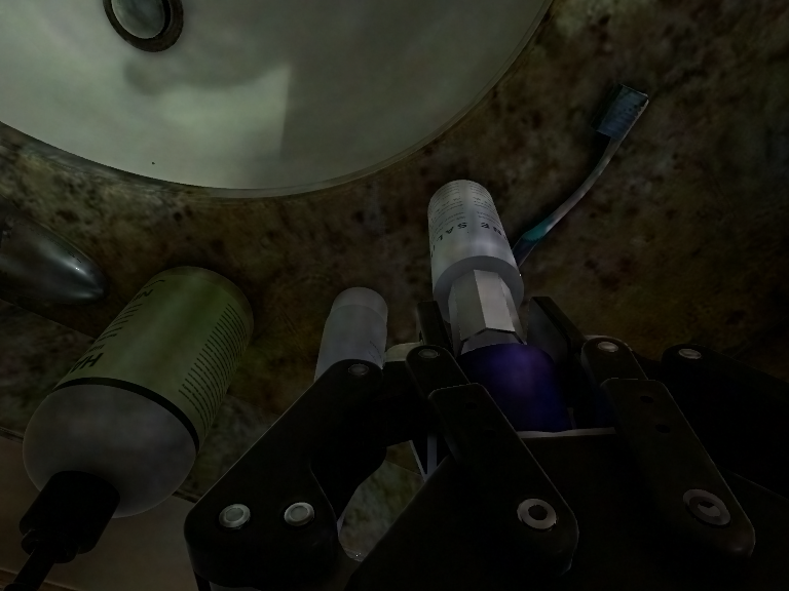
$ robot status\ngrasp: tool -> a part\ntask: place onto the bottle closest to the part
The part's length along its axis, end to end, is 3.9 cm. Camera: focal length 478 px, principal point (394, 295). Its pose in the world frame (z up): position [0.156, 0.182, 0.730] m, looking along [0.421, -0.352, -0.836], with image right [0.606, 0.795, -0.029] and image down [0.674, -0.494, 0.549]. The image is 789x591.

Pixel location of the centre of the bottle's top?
(491, 356)
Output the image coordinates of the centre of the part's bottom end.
(497, 375)
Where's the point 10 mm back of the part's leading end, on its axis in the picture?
(502, 403)
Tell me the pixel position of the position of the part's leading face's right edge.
(554, 365)
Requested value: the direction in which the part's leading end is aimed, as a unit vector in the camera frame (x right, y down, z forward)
[-0.03, -0.74, 0.67]
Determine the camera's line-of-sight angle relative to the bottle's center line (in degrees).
41°
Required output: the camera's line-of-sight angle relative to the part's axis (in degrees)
59°
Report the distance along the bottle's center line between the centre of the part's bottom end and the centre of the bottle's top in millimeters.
6.6 mm
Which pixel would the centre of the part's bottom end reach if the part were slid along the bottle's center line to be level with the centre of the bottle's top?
(494, 361)
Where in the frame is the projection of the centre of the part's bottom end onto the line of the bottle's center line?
(494, 370)
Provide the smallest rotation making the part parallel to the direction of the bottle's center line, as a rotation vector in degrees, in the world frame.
[-6, -14, 0]
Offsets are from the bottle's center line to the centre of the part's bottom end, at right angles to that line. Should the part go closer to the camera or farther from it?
Closer
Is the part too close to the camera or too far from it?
Too far
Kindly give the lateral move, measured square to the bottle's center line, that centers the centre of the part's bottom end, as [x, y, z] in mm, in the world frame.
[-2.2, 0.5, 0.0]
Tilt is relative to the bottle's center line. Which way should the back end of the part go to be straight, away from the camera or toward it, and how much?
Toward the camera, 15 degrees.
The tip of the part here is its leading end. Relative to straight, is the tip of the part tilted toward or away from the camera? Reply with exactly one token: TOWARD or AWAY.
TOWARD
